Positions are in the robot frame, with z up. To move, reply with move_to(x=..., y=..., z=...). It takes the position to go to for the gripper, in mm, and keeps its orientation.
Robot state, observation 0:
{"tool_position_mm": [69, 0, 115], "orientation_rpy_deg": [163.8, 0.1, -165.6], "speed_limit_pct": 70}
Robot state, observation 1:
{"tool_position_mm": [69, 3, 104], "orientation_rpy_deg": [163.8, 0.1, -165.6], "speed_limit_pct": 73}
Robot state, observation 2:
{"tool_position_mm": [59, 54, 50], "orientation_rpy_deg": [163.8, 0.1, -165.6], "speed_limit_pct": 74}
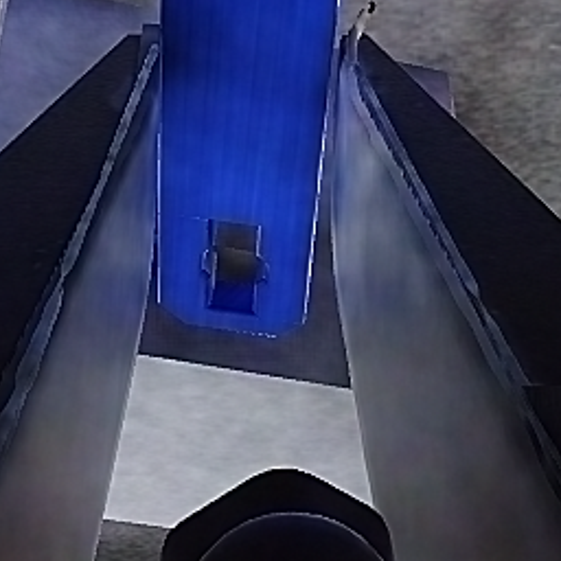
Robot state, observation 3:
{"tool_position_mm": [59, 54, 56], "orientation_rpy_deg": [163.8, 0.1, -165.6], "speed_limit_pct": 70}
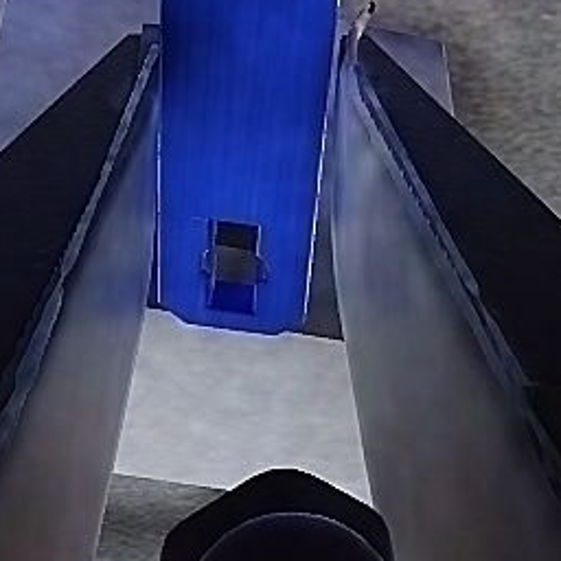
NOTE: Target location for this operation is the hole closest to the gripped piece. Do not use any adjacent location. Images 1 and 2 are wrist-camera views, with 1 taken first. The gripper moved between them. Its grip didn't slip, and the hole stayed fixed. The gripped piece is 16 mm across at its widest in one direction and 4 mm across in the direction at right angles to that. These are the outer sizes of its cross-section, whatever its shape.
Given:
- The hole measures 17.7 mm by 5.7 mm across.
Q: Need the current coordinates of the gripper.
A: [59, 54, 56]
